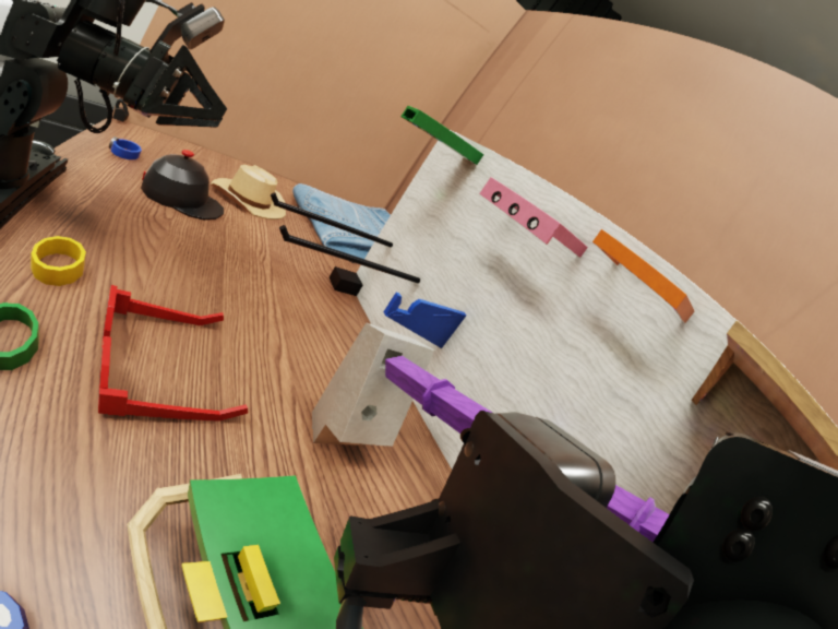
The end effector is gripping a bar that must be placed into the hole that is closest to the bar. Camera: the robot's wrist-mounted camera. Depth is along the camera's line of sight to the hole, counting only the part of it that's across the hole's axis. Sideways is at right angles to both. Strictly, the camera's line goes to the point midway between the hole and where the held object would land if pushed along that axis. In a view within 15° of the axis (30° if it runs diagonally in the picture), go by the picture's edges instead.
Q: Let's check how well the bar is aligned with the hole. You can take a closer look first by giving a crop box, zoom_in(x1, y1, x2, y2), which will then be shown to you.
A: zoom_in(350, 320, 460, 430)
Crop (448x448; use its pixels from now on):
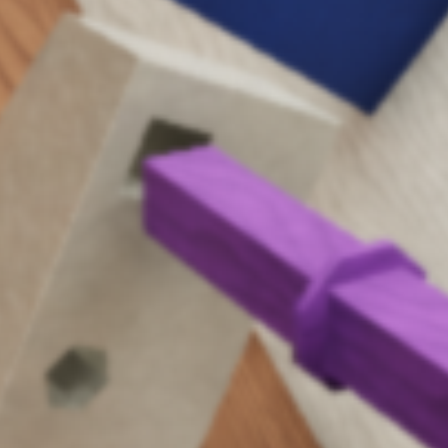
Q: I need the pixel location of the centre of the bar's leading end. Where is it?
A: (177, 188)
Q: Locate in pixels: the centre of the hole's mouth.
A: (167, 164)
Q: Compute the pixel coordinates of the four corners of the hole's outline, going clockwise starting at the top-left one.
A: (151, 116), (213, 135), (182, 209), (119, 193)
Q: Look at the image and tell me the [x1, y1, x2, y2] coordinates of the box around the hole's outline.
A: [119, 116, 213, 209]
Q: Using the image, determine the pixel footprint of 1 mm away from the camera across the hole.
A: 4.2
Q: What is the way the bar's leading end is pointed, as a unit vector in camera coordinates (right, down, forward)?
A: [-0.55, -0.24, 0.80]
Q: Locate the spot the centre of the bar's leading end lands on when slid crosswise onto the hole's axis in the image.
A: (194, 182)
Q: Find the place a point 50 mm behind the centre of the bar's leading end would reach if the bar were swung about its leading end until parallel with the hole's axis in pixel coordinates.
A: (356, 310)
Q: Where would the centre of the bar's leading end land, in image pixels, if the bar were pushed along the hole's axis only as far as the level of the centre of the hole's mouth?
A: (150, 169)
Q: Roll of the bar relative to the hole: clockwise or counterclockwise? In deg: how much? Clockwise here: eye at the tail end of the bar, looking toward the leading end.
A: counterclockwise, 26°
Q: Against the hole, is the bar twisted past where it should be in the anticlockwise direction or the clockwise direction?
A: anticlockwise
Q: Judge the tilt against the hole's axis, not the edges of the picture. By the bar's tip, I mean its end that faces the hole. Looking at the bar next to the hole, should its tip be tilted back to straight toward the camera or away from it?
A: Its tip should be tilted back toward the camera.
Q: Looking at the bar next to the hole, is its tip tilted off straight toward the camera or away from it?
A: Its tip is tilted off away from the camera.
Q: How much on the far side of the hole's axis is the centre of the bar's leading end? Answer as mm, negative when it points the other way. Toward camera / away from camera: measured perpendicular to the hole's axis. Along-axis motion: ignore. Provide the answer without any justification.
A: -2.4
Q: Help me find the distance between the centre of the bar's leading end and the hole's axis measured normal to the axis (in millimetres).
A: 3.5 mm
